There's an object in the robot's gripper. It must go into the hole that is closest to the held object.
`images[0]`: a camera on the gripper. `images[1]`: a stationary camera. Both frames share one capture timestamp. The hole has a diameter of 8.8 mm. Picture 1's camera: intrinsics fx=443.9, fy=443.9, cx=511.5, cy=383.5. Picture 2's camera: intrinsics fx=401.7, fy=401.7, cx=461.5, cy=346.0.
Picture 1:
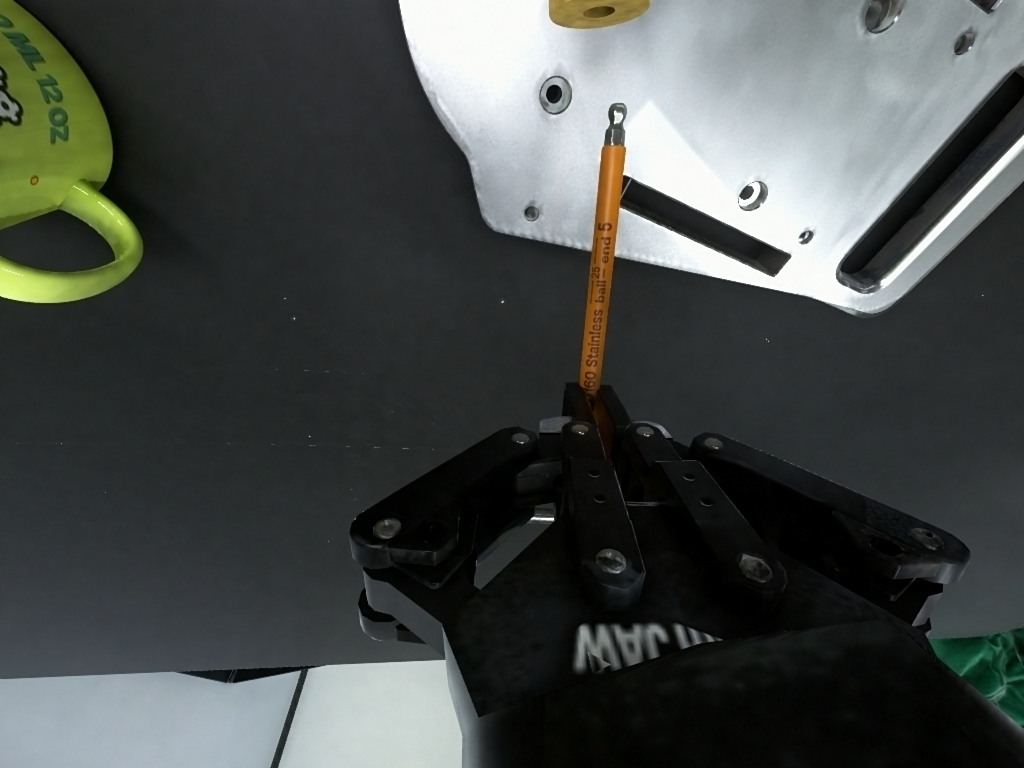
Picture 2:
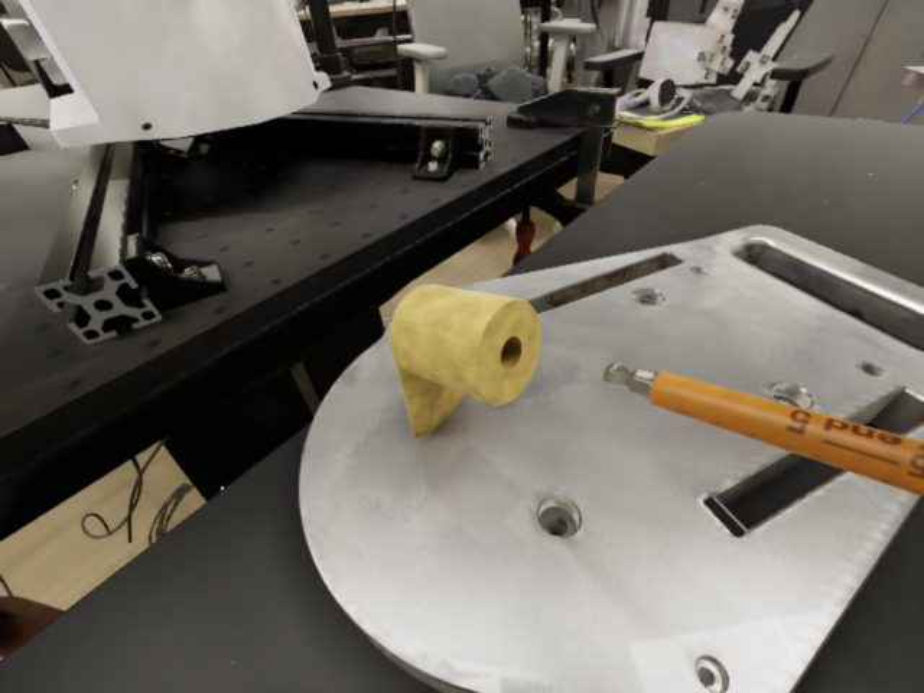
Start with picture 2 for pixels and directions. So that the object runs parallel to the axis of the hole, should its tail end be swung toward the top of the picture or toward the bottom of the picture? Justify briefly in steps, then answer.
Leading end at (607, 372)
30 mm back along its center line: (758, 418)
If it were straight, that would be at (761, 413)
The difference has a component of 5.6 px toward the bottom of the picture
At about 5.41 px/mm, that's 5.6 / 5.41 = 1.0 mm
Its tail end leans asin(1.0 / 30) = 2° that way, so its leading end points toward the top of the picture
Answer: up
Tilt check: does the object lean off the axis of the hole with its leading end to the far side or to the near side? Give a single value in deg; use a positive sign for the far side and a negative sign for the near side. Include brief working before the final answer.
If it were straight, the object would be seen about 69° from end-on
It's seen about 64° from end-on
Its tail end leans 69 - 64 = 5° to the near side, so its leading end points to the far side
Answer: 5
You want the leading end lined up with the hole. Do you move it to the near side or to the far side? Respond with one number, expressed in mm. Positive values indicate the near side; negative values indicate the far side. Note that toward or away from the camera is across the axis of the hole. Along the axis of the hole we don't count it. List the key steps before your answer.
Picture 2: leading end at (607, 372), hole at (511, 353)
Picture 1: leading end at (618, 103), hole at (598, 12)
Let g be the gap along the axis, d the offset away from picture 2's camera, and s the offset downward in picture 2
s ≈ -1.5 mm
In picture 2 it looks 22.9 mm out along the axis: 0.83 g + 0.56 d = 22.9
In picture 1 it looks 6.6 mm across the axis (right is positive): 0.59 d - 0.81 s = 6.6
Solving: g = 21.4 mm, d = 9.1 mm
Answer: 9.1
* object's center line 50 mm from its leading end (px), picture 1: (601, 269)
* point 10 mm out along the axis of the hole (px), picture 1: (598, 55)
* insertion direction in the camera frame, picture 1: [-0.05, -0.92, -0.40]
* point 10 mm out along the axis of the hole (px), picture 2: (545, 362)
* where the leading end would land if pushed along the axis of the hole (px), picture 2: (531, 352)
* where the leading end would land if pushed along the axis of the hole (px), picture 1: (621, 17)
